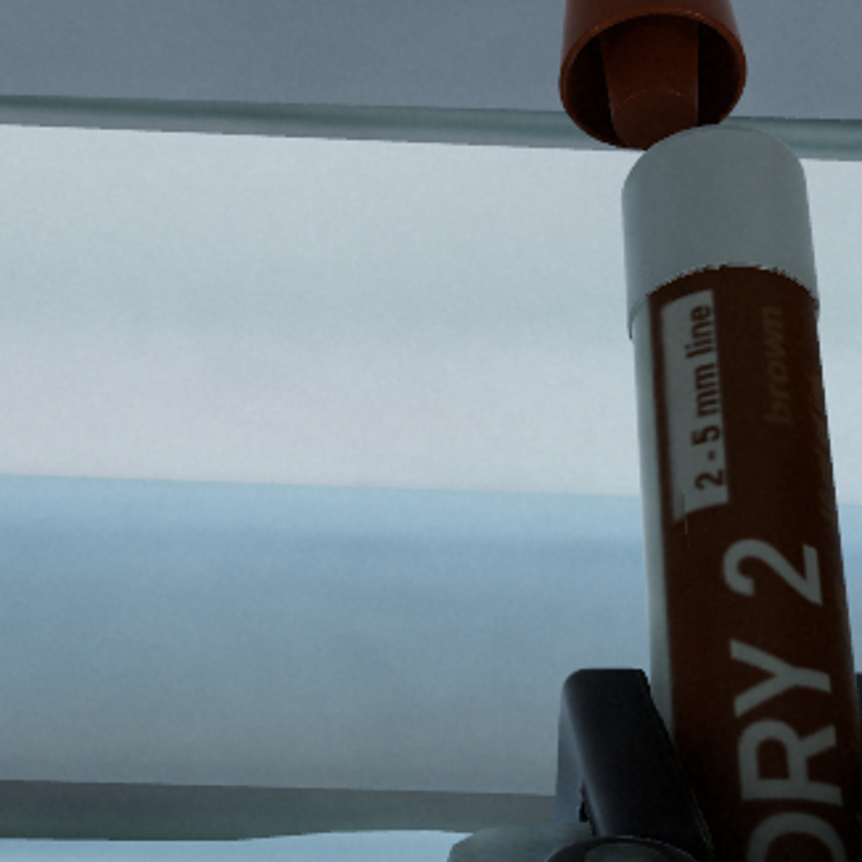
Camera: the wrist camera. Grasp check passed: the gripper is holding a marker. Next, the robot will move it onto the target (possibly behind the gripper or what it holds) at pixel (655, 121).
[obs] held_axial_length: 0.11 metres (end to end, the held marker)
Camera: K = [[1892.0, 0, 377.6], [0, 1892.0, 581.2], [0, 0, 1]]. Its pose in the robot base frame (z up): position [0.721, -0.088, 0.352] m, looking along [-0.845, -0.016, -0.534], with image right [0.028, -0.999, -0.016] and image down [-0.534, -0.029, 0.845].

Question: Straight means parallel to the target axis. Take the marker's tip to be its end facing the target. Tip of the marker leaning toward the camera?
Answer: Yes
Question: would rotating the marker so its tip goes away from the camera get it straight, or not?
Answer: yes
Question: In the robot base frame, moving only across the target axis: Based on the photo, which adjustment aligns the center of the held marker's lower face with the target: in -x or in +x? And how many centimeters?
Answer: +x, 0.1 cm
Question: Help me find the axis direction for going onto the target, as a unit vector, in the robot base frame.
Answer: [0.00, 0.00, -1.00]
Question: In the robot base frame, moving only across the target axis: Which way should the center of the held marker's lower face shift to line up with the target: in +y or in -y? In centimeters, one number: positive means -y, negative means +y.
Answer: -0.5
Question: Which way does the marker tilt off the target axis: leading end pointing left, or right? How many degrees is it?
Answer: Right, 1°
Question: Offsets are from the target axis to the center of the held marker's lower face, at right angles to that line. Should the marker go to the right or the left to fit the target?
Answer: It should go to the left.
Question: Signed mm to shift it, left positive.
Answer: 5 mm
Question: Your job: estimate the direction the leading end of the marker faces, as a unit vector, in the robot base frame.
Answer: [0.07, 0.00, -1.00]
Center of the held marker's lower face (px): (712, 182)
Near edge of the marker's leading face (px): (707, 120)
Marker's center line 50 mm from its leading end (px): (752, 642)
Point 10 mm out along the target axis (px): (662, 196)
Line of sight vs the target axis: 44°
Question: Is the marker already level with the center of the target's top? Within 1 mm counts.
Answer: No
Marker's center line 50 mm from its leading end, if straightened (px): (759, 623)
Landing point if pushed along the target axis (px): (706, 127)
